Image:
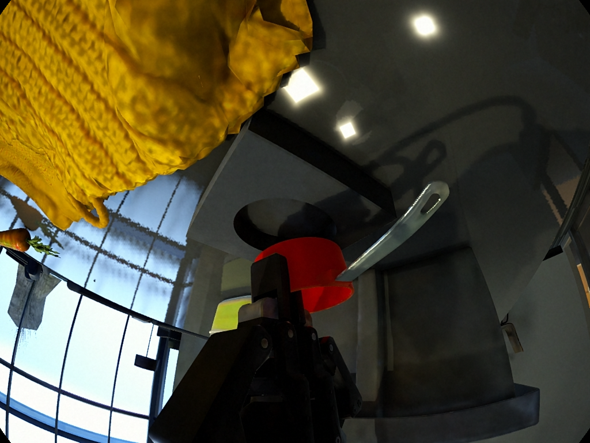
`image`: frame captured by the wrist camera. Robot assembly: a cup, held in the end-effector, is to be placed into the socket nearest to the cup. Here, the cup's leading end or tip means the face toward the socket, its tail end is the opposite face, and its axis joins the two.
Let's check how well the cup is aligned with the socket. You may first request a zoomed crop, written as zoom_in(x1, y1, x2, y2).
zoom_in(180, 150, 370, 340)
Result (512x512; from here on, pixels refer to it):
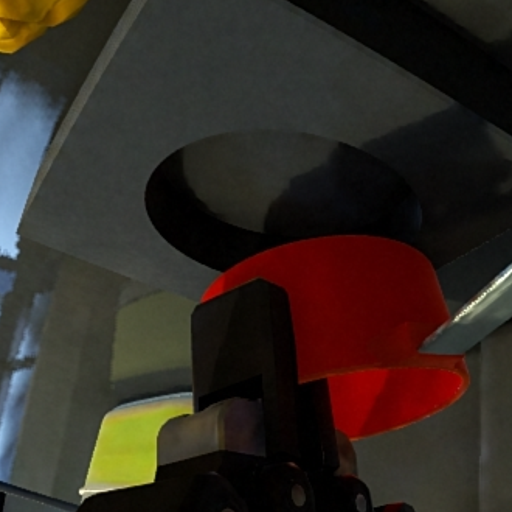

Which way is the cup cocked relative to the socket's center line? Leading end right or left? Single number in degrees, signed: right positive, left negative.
-13

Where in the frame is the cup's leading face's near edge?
(324, 231)

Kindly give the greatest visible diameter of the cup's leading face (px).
232 px

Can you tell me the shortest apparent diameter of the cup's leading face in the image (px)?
100 px

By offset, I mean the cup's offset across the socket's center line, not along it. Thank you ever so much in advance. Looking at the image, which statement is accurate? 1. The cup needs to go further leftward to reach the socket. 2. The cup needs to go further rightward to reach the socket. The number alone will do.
1

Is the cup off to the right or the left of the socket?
It's off to the right.

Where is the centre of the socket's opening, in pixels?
(281, 220)

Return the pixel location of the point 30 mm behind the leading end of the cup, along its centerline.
(337, 404)

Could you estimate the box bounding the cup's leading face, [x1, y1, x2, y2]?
[200, 230, 429, 338]

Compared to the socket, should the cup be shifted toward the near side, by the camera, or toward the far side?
Toward the near side, 21.0 mm.

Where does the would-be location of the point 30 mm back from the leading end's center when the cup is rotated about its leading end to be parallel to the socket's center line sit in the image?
(308, 404)

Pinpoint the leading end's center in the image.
(316, 292)

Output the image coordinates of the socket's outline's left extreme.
(145, 208)

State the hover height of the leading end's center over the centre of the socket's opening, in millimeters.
7.1 mm

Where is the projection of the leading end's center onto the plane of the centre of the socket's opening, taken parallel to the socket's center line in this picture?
(317, 268)
